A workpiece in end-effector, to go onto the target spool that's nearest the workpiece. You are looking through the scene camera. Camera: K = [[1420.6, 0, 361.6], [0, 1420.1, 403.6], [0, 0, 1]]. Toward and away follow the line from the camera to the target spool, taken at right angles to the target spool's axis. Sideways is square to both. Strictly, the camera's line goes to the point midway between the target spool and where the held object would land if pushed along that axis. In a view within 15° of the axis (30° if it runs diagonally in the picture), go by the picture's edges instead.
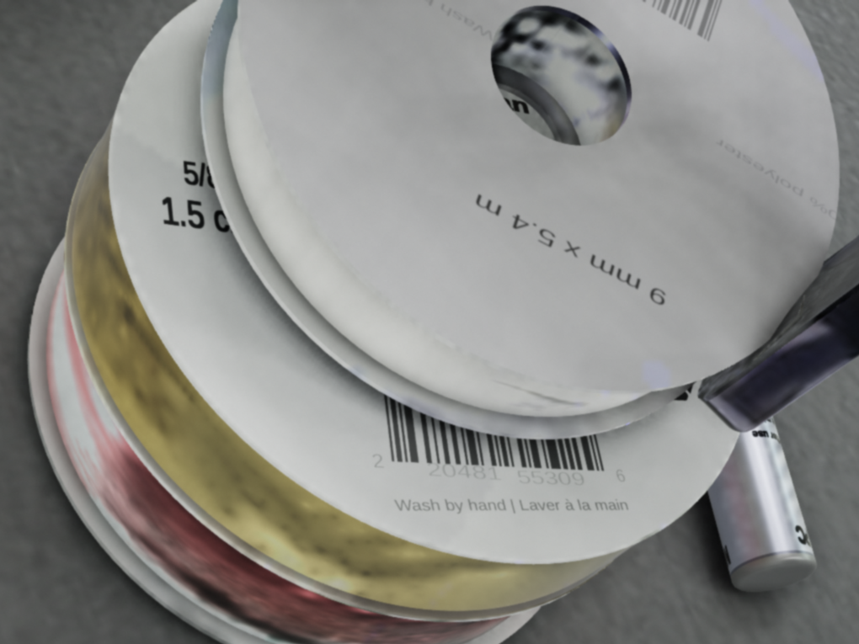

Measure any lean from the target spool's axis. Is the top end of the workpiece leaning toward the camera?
Yes
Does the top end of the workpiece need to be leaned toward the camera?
No
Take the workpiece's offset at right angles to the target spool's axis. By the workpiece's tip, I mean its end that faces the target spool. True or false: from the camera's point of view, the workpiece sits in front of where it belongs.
False
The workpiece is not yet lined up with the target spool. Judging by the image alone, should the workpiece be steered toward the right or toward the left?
Toward the right
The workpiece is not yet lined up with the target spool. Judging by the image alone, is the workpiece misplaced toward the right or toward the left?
Toward the left
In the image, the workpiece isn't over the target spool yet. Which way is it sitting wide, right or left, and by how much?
Left, 2.8 mm
